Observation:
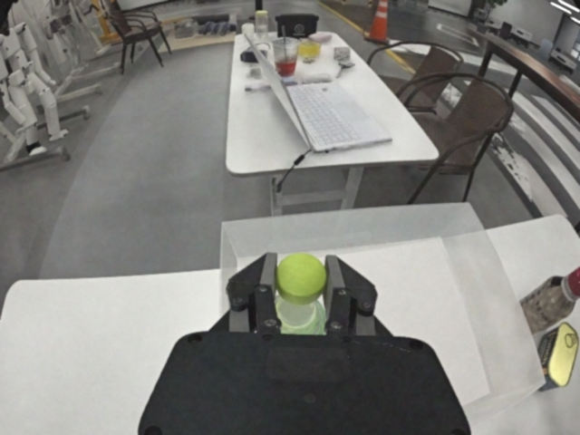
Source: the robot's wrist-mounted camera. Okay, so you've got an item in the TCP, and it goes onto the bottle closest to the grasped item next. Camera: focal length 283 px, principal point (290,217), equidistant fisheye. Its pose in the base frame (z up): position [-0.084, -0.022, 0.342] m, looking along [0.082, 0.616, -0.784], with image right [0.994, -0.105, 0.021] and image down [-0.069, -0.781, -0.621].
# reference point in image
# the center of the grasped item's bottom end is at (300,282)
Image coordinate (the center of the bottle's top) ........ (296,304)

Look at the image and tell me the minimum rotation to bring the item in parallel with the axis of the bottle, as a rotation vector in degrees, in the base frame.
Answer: [1, 0, 0]
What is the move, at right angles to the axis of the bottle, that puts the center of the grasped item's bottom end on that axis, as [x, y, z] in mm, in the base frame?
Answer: [-1.3, -2.6, 0.0]
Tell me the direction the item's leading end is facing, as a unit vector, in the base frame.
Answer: [0.00, -0.01, -1.00]
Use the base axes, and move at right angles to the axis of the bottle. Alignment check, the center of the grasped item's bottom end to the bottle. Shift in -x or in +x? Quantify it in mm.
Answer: -x, 1 mm
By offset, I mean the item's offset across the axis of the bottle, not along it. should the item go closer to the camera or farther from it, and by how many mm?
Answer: closer to the camera, 3 mm
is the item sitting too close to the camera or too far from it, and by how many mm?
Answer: too far from the camera, 3 mm
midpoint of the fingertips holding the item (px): (300,273)
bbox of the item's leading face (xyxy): [275, 261, 324, 305]
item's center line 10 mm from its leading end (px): (301,275)
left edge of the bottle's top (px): (278,302)
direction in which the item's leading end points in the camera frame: [-0.02, 0.63, 0.78]
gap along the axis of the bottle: 30 mm
